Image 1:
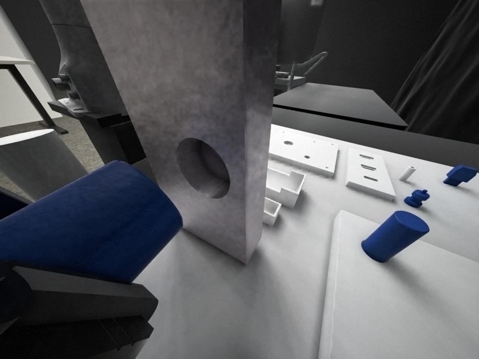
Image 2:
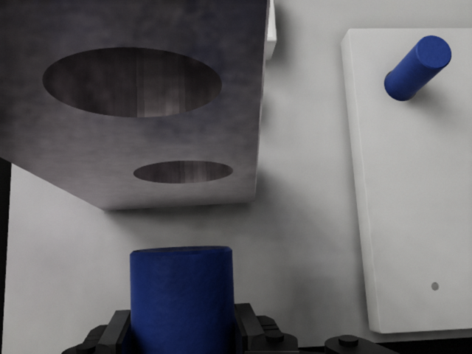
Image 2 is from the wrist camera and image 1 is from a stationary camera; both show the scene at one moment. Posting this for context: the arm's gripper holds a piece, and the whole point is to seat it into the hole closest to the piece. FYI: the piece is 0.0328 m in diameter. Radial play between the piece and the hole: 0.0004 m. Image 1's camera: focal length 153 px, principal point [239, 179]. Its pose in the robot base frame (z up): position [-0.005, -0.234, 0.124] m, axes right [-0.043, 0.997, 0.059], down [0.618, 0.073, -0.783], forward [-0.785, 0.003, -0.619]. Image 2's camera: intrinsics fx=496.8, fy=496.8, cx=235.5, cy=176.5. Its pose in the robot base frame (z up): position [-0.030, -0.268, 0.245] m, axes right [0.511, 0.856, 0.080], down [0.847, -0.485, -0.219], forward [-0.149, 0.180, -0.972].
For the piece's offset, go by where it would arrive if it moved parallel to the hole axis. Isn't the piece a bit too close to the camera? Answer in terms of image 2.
Yes
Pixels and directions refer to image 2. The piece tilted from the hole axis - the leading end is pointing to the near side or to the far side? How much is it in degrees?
near side, 7 degrees
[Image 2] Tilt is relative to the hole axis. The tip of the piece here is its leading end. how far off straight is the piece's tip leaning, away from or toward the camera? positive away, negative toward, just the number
-7°
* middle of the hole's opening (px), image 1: [201, 171]
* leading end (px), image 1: [150, 196]
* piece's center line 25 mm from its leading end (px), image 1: [71, 258]
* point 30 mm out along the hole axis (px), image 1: [145, 210]
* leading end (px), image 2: [181, 248]
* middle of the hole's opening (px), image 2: [183, 173]
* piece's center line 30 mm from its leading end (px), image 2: [184, 344]
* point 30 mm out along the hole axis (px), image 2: [186, 262]
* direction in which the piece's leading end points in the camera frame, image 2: [-0.04, -1.00, 0.09]
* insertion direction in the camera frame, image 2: [-0.05, -0.98, 0.22]
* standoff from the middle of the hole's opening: 25.7 mm
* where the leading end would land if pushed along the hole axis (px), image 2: [179, 171]
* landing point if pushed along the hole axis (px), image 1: [198, 165]
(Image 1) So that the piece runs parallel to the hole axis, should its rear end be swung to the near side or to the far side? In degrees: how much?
near side, 5 degrees
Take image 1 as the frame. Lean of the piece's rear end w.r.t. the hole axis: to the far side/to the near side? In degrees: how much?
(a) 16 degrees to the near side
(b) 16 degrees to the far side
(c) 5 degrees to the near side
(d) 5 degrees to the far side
d
